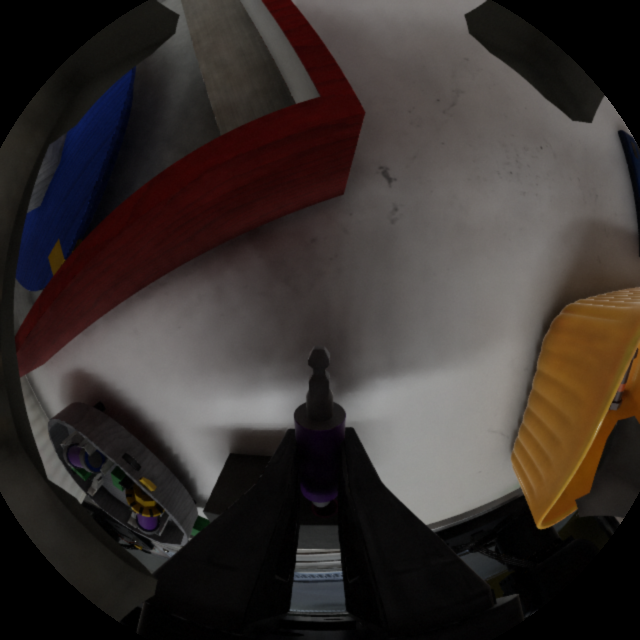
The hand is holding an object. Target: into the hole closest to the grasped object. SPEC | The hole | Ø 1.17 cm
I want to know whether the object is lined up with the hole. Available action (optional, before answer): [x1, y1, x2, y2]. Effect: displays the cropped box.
[270, 440, 370, 540]
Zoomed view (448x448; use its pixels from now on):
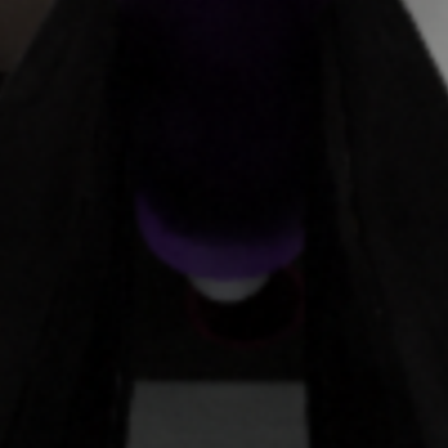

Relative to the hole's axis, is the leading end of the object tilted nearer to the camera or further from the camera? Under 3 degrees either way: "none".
none

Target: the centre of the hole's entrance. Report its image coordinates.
[247, 299]

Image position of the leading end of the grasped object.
[228, 280]

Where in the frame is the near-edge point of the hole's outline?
[253, 341]

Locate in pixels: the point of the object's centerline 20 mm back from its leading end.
[227, 177]

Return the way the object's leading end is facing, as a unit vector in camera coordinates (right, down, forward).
[0.01, 0.96, 0.28]

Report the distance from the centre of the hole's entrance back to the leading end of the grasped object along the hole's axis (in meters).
0.005

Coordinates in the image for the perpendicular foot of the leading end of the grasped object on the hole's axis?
[245, 278]

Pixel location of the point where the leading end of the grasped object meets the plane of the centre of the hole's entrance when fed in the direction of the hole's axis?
[231, 300]
